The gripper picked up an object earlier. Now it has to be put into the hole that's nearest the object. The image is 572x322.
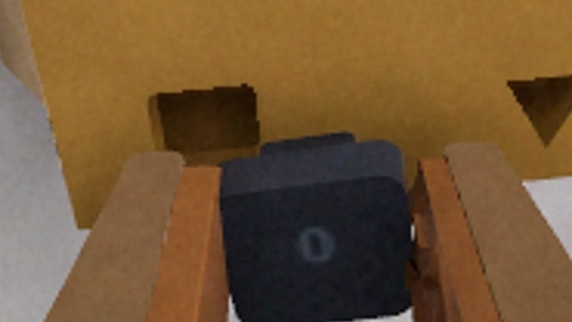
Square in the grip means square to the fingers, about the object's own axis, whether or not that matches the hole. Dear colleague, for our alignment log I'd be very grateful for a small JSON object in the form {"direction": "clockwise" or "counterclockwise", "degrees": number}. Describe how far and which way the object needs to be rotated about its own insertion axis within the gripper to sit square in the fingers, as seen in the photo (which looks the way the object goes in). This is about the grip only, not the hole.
{"direction": "clockwise", "degrees": 7}

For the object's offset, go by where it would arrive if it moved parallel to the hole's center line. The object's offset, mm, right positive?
9.3 mm

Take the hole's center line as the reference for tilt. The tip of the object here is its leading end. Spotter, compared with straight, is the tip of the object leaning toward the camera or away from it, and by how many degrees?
Toward the camera, 7°

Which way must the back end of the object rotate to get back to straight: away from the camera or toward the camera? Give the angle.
Toward the camera, 7°

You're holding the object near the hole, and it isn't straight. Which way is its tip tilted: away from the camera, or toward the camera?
toward

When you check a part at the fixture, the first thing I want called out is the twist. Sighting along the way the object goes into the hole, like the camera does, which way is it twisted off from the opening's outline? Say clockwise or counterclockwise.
counterclockwise

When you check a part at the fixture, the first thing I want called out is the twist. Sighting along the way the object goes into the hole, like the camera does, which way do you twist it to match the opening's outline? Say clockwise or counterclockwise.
clockwise

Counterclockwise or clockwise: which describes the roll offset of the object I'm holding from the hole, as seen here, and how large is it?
Counterclockwise, 5°.

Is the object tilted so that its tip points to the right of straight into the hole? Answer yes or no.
yes

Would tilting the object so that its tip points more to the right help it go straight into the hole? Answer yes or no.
no

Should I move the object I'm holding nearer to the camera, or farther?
I should move it nearer.

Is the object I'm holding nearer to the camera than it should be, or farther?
It's farther than it should be.
